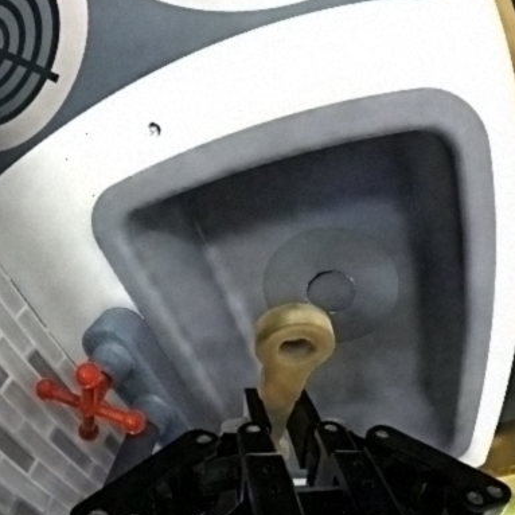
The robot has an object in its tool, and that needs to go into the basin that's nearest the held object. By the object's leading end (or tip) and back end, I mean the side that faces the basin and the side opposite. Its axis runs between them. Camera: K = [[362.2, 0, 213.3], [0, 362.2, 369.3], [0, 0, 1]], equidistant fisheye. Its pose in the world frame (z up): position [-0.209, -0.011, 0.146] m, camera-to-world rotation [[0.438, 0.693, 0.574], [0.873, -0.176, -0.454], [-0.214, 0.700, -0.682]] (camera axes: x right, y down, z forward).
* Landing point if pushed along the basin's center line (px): (277, 372)
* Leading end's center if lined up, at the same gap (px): (330, 404)
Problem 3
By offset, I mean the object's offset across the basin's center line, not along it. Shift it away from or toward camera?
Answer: Toward
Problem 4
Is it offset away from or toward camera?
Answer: Away
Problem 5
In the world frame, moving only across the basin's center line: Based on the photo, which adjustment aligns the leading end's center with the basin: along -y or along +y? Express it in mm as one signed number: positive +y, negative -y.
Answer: 31.3
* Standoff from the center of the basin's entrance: 30.2 mm
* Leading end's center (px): (272, 412)
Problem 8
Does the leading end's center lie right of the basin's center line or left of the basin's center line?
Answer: Left
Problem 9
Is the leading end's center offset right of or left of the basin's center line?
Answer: Left
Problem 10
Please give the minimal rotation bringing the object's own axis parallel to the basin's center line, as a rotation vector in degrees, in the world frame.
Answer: [7, -14, 0]
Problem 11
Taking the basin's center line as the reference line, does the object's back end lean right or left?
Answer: Right
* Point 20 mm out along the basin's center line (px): (330, 389)
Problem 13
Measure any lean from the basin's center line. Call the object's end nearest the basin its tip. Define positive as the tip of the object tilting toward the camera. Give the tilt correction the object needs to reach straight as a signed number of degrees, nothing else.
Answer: -11
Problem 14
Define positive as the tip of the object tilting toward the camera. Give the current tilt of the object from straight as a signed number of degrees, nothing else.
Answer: 11
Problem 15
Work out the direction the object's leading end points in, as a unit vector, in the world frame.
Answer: [-0.24, -0.13, -0.96]
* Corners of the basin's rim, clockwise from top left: (109, 219), (454, 120), (451, 455), (258, 472)
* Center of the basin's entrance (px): (330, 362)
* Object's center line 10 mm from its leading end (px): (274, 430)
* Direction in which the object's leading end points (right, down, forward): [-0.01, -0.82, 0.57]
